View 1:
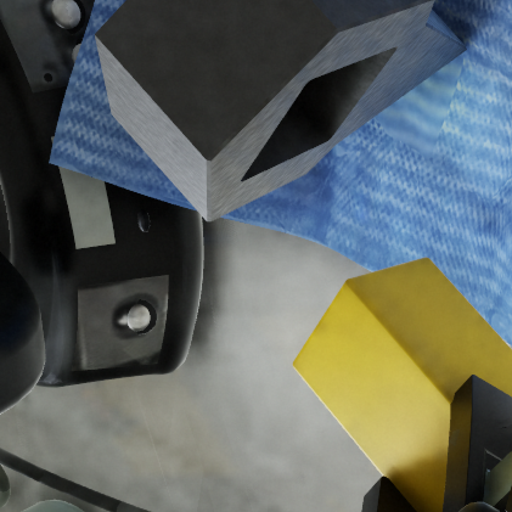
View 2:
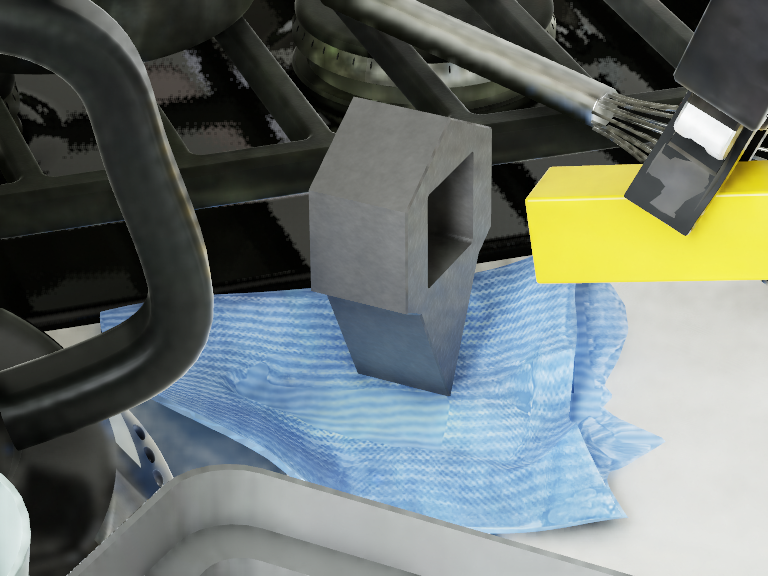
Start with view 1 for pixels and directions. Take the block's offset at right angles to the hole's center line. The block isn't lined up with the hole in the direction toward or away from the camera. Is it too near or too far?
Too near
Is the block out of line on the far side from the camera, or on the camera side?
On the camera side, 0.9 mm.
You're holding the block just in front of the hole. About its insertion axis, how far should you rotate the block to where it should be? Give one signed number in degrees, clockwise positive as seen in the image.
-5°
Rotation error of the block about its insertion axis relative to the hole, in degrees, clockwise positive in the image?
+5
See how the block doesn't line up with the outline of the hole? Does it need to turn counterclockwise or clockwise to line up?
counterclockwise
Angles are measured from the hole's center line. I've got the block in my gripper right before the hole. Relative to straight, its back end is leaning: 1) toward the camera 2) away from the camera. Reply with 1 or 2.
1
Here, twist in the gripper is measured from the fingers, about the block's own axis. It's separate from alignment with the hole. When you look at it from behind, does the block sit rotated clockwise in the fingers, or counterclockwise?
counterclockwise
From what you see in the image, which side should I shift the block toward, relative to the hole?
The right
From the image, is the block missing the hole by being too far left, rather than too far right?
Yes
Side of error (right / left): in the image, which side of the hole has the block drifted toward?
Left
